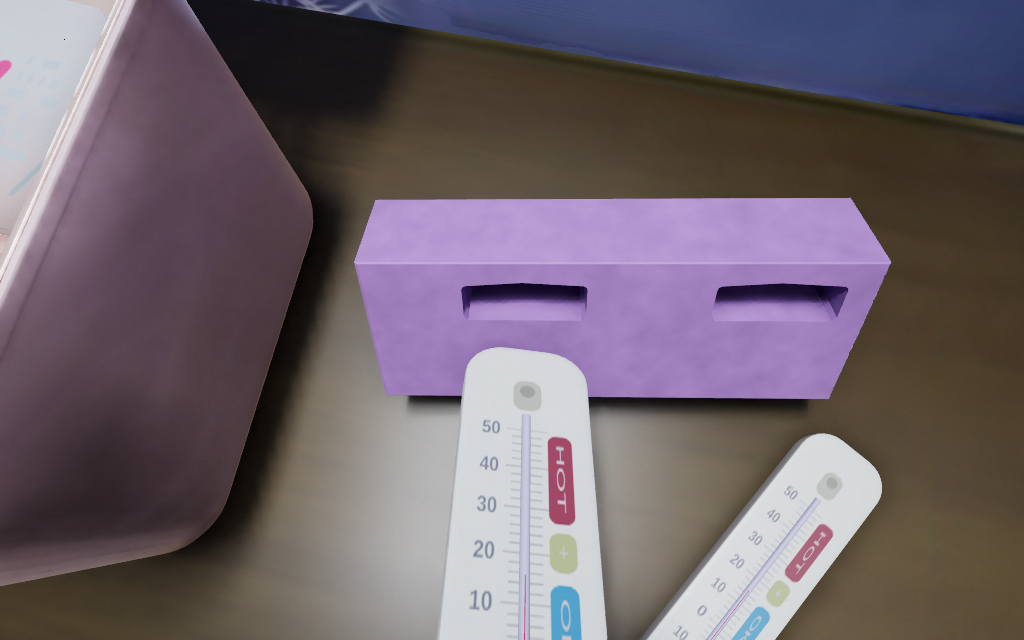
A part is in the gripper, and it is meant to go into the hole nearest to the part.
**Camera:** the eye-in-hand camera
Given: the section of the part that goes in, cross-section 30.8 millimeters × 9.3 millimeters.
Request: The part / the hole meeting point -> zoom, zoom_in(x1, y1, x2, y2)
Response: zoom_in(270, 80, 830, 640)
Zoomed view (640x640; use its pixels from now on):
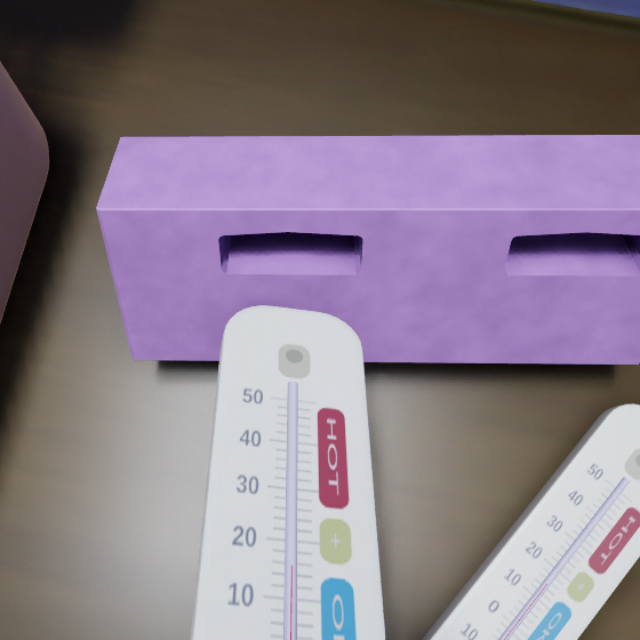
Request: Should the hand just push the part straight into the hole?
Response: Not yet. Twist the part 10.5° counterclockwise, as seen from its rear end. Then push it straight in.
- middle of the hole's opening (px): (290, 253)
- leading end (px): (291, 319)
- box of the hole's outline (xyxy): [219, 232, 363, 274]
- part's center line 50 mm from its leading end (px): (289, 519)
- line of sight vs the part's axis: 46.2°
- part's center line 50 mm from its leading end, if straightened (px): (285, 519)
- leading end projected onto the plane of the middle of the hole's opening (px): (293, 255)
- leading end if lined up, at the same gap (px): (288, 318)
